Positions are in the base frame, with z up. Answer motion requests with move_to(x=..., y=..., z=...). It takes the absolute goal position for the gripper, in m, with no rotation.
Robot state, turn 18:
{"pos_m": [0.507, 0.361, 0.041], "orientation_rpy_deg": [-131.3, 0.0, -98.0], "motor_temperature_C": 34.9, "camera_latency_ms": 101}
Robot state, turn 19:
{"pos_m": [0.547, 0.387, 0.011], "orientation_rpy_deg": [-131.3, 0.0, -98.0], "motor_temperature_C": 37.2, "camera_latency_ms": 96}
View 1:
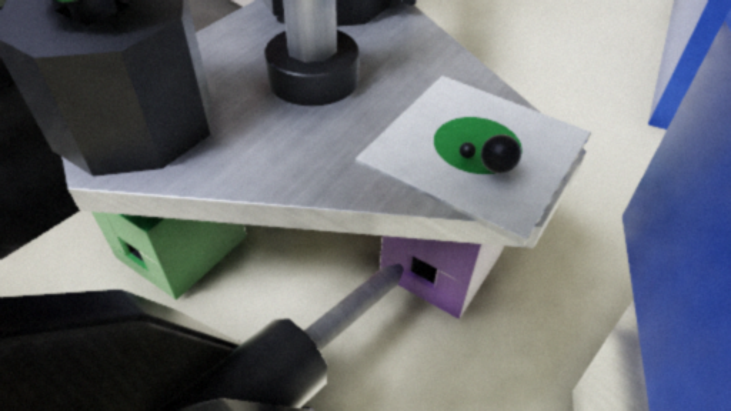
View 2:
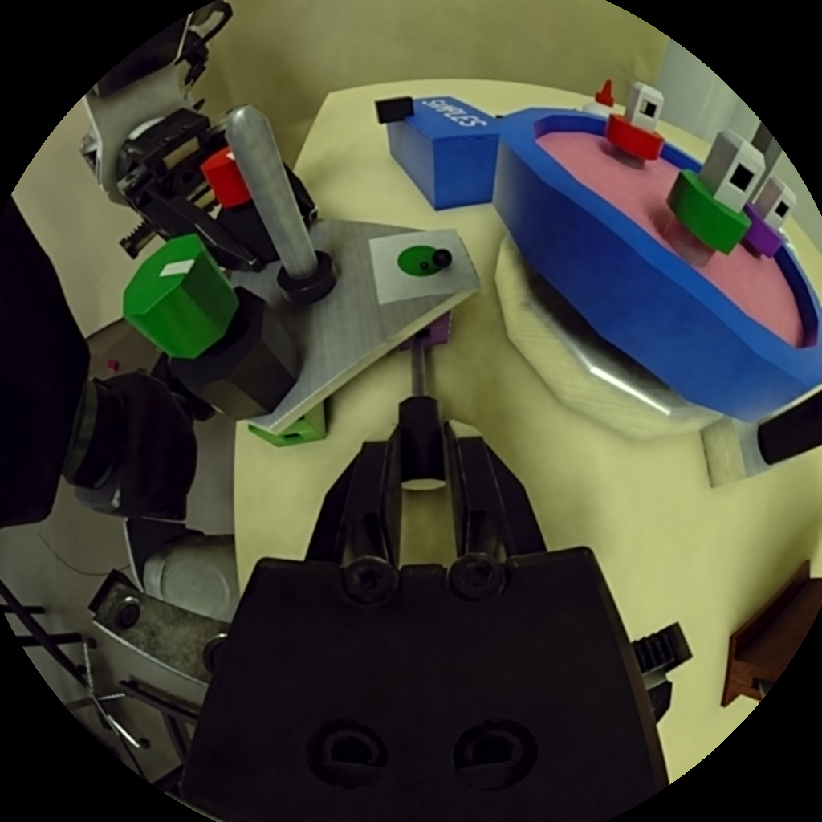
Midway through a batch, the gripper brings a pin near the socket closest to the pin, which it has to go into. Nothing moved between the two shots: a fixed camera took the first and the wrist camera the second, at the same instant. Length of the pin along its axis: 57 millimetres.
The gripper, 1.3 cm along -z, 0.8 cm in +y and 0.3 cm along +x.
move_to(x=0.550, y=0.395, z=-0.002)
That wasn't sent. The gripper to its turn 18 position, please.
move_to(x=0.507, y=0.361, z=0.041)
